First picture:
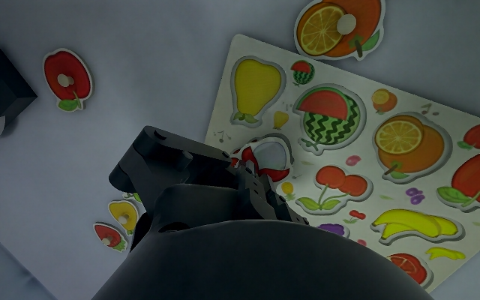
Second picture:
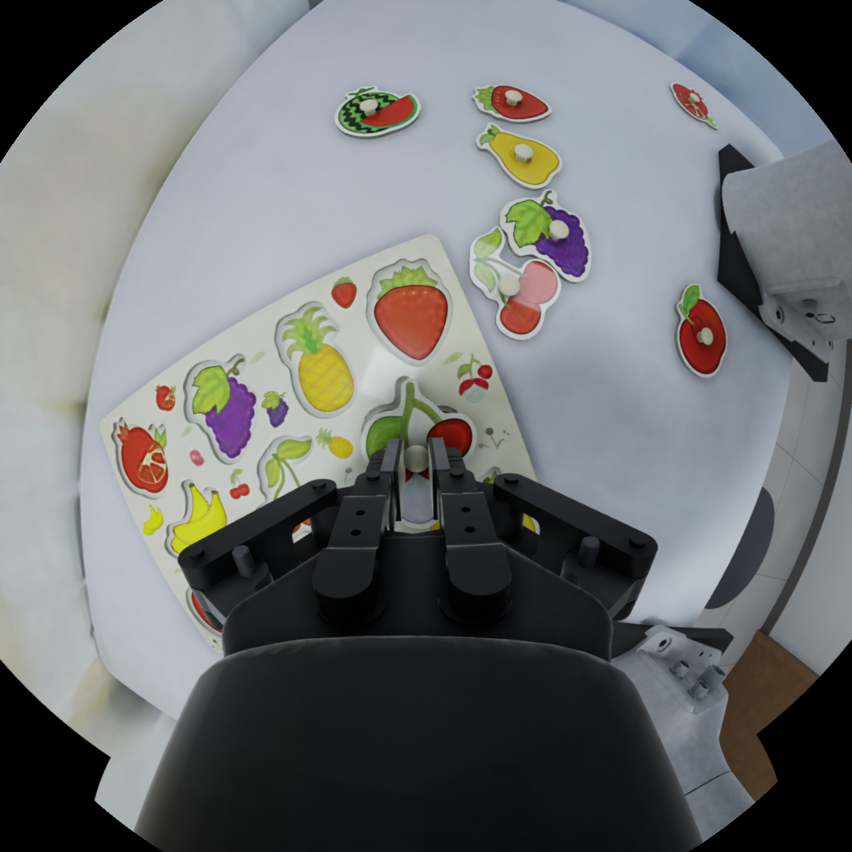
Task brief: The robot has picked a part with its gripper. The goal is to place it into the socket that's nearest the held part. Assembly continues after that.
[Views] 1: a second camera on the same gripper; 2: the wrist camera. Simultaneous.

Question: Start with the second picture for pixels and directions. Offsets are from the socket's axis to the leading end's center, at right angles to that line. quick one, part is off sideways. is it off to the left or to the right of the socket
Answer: to the right
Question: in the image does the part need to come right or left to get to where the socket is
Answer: left
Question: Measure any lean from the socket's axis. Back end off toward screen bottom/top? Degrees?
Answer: Toward screen bottom, 6°
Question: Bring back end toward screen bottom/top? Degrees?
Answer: Toward screen top, 6°
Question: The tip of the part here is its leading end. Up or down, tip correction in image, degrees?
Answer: Down 6°
